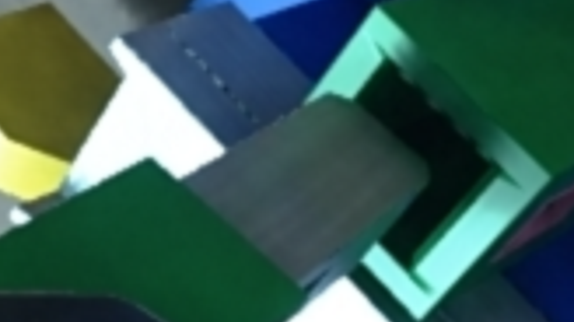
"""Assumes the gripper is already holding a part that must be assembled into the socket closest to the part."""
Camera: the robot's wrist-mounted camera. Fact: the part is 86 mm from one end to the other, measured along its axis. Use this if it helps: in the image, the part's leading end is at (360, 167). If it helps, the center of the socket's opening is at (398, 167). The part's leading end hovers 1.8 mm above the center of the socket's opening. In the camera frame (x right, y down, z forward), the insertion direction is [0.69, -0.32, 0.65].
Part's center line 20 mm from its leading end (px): (287, 219)
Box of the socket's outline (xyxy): [307, 60, 497, 269]
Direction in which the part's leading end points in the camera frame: [0.54, -0.33, 0.77]
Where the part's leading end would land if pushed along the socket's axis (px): (369, 163)
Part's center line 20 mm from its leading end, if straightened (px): (253, 218)
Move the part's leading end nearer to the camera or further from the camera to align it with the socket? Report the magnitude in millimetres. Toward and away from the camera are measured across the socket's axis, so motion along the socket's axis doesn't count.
3.0 mm nearer
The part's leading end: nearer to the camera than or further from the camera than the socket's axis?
Further
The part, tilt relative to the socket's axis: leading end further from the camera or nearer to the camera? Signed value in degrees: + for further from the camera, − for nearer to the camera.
10
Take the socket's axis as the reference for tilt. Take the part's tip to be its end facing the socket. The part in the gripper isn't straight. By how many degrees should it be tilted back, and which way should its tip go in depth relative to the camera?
10°, tip toward the camera
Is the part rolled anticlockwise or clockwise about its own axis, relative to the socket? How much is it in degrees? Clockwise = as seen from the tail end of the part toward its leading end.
1° anticlockwise
